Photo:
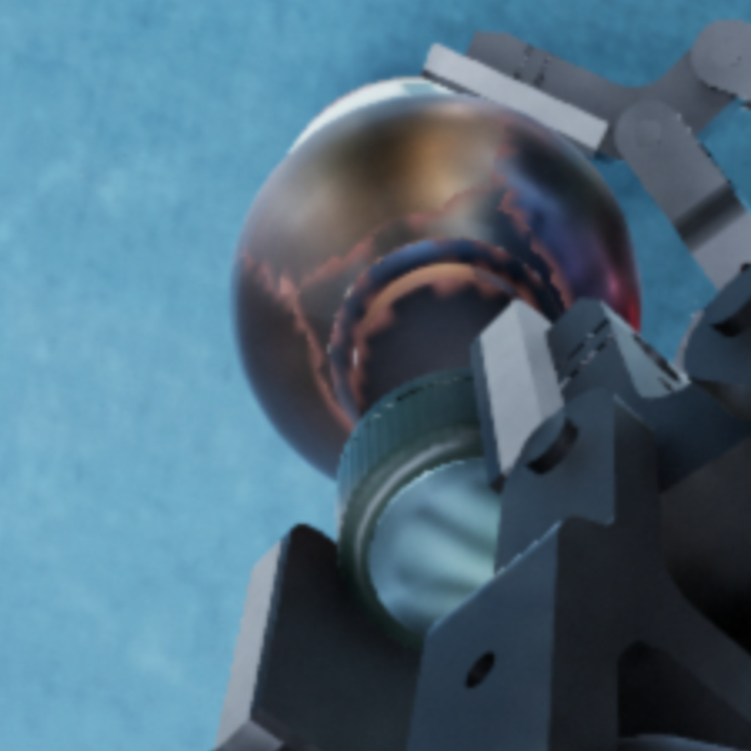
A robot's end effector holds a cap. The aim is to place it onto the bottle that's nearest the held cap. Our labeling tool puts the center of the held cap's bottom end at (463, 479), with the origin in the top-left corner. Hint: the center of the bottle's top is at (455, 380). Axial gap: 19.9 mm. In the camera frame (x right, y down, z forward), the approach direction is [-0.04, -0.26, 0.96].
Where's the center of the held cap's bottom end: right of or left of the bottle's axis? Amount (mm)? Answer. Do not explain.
left, 0.2 mm
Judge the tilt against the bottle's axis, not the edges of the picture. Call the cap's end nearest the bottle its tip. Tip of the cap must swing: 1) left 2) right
2
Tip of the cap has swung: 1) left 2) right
1
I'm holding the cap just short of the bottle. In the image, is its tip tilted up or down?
Up
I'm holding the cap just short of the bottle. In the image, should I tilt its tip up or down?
Down
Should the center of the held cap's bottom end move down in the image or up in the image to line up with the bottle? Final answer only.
up
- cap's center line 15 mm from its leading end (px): (479, 551)
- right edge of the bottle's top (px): (556, 379)
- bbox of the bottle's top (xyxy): [354, 280, 555, 476]
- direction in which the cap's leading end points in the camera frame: [-0.09, -0.48, 0.87]
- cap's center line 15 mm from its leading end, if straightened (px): (473, 520)
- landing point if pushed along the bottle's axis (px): (453, 435)
